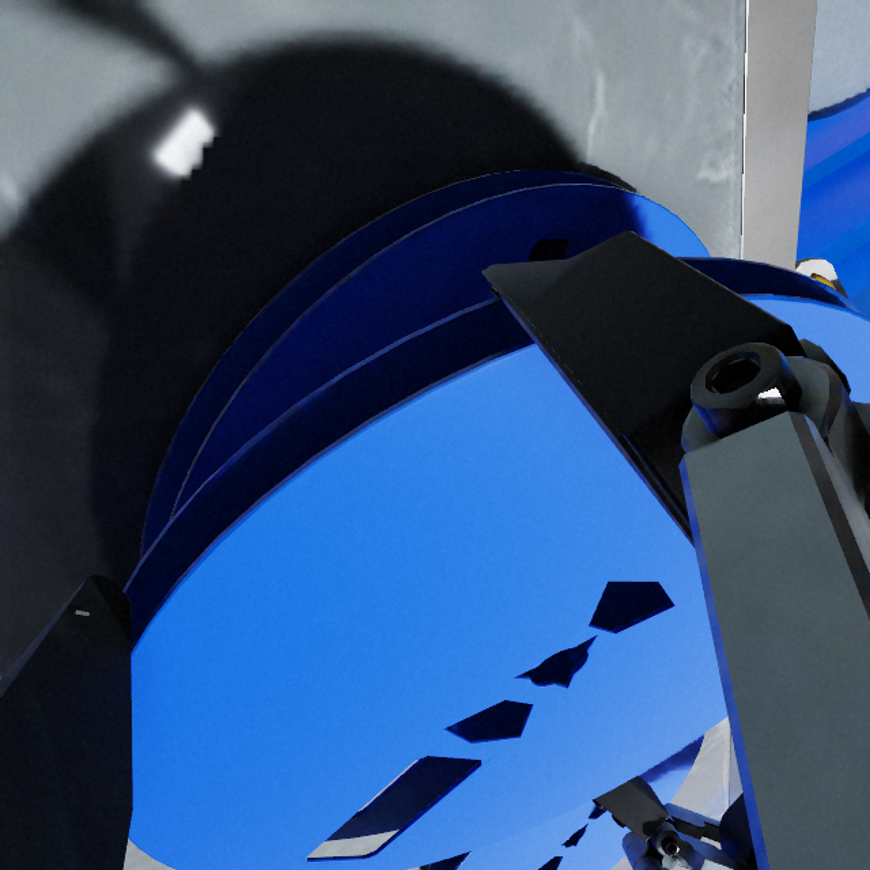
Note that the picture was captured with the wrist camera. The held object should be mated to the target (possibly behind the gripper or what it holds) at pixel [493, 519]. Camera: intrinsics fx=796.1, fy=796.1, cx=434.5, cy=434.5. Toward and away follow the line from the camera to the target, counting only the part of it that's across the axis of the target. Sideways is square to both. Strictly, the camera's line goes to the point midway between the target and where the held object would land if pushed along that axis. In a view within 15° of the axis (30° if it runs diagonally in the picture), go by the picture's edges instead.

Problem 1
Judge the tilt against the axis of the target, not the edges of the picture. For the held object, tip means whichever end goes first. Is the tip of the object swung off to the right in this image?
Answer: Yes.
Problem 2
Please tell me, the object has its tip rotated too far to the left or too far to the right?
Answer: Too far to the right.
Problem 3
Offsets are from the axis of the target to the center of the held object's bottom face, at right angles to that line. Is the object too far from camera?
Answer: No
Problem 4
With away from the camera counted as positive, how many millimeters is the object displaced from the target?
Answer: -17 mm
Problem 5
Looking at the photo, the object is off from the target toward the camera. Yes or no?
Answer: Yes
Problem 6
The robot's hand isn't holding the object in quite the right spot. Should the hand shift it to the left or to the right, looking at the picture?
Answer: It should shift it to the right.
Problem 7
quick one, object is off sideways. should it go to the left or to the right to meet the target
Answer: to the right
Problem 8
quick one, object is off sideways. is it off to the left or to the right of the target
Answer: to the left
